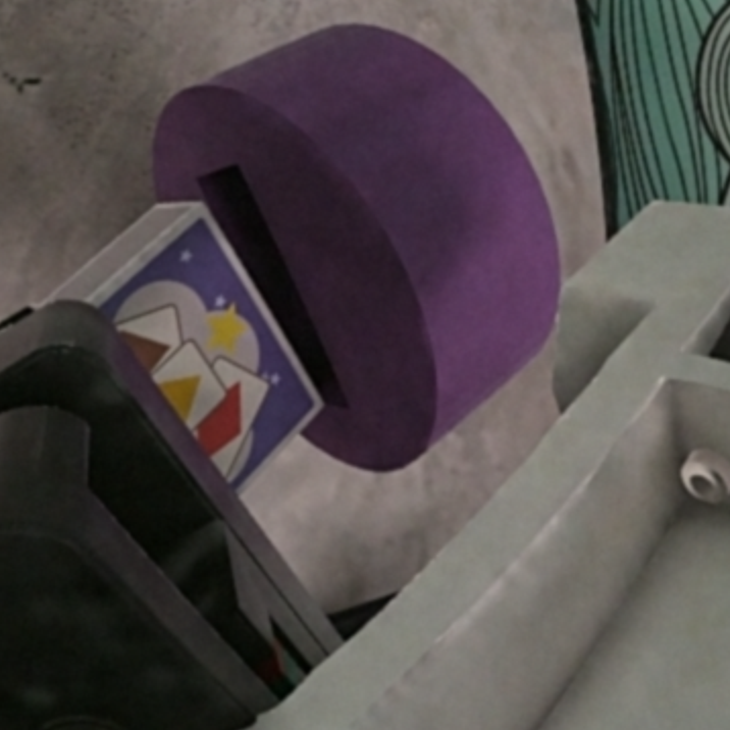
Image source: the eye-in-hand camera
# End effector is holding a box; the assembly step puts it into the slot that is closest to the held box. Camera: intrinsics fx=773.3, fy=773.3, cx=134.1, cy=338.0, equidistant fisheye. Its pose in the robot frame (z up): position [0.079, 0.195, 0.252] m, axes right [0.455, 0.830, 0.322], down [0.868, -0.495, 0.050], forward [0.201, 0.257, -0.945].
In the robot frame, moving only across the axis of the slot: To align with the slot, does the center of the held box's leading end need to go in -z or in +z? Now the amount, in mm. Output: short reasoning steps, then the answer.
Move down in the image ≈ 0.6 mm, along [0.97, 0.00, 0.25]
Move away from the camera ≈ 0.0 mm, along [0.25, 0.00, -0.97]
z: 0.6 × 0.25 + 0.0 × -0.97 = 0.2 mm
=> +z, 0.2 mm

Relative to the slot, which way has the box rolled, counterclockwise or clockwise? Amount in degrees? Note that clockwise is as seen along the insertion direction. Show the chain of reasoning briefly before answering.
Across its leading end, its midline runs from [180, 200] to [301, 396]
Matched to the slot, that would run from [171, 202] to [312, 399]
So it's rolled about 9° clockwise
=> Clockwise, 9°

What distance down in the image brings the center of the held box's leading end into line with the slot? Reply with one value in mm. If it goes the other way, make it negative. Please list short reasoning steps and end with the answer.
Leading end at [245, 304], slot at [273, 291]
Gap along the axis ≈ 7.3 mm
Pushed straight in, it lands at [271, 288]
Its miss has a component of 2.7 px up in the image
Scale that way ≈ 4.57 px/mm
Offset = 2.7 / 4.57 = 0.6 mm
=> 0.6

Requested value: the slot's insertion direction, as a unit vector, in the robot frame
[0.00, 1.00, 0.00]

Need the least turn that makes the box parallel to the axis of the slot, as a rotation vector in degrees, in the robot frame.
[4, 0, -11]

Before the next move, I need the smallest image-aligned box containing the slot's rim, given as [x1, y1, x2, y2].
[195, 163, 351, 409]

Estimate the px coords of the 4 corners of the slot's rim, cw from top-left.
[195, 177], [237, 163], [351, 409], [301, 398]

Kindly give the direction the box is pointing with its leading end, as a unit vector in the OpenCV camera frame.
[0.71, -0.65, 0.29]

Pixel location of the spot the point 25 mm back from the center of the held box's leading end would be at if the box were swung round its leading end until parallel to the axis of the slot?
[150, 363]

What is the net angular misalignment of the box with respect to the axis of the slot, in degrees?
11°
